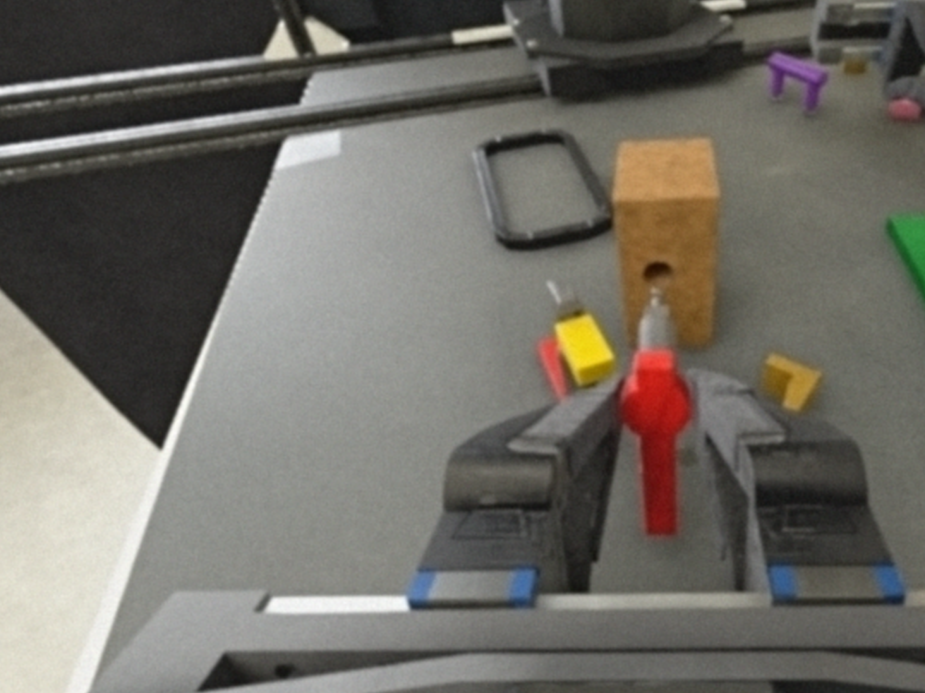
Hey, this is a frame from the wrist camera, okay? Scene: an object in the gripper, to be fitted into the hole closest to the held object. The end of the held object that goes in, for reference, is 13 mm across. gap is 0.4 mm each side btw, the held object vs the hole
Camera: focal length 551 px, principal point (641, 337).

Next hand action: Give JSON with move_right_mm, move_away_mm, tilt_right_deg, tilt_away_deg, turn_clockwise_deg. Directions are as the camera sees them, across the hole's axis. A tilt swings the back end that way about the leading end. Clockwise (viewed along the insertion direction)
{"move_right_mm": 0.4, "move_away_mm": 2.0, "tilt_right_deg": 0, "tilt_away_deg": 12, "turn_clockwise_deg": 0}
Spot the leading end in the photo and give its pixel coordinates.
(657, 296)
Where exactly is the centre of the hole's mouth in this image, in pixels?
(658, 274)
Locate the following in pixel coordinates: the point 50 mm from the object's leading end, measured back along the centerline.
(656, 366)
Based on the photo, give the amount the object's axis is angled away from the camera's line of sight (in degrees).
27°
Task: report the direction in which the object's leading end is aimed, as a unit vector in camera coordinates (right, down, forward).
[0.03, -0.52, 0.85]
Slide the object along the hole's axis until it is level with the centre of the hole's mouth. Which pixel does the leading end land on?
(657, 270)
